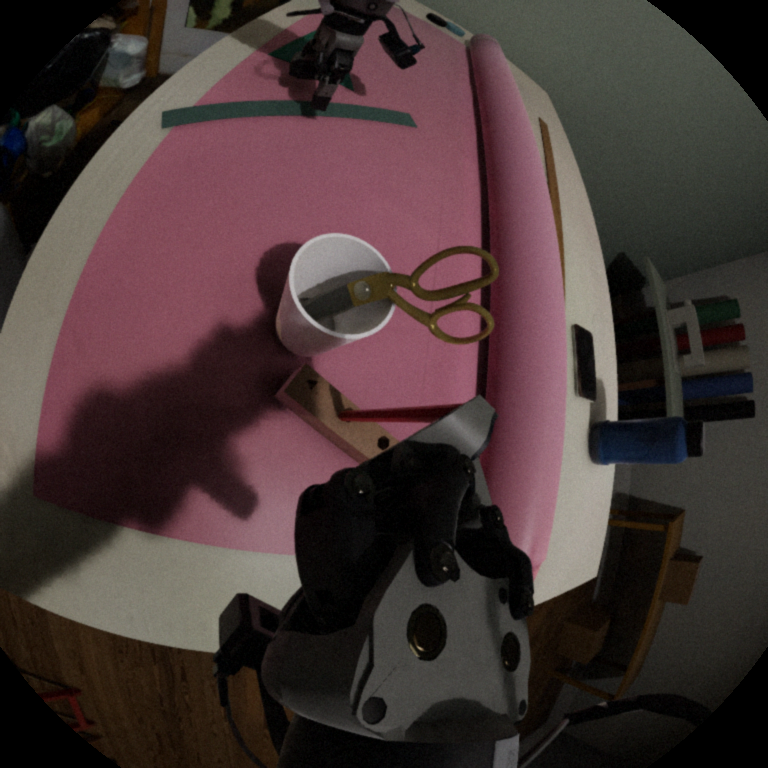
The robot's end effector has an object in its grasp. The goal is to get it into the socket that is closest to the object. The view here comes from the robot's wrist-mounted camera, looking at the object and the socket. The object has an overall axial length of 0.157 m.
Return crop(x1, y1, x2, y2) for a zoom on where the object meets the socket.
crop(280, 370, 380, 470)
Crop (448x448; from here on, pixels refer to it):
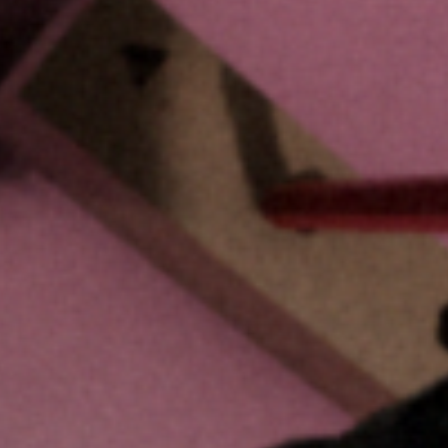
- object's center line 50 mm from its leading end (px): [399, 204]
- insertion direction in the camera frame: [-0.47, 0.12, 0.88]
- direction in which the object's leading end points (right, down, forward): [-0.48, 0.10, 0.87]
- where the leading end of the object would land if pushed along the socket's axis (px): [275, 206]
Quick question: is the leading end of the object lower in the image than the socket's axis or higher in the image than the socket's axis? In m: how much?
lower, 0.0004 m
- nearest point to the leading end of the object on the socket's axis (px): [315, 200]
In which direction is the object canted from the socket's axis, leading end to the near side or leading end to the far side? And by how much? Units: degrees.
0°
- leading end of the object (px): [281, 205]
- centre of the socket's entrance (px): [308, 201]
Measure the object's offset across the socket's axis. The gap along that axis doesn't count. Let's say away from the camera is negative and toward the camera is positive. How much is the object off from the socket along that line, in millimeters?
+6.8 mm
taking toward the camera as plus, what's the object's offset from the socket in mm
+6.8 mm
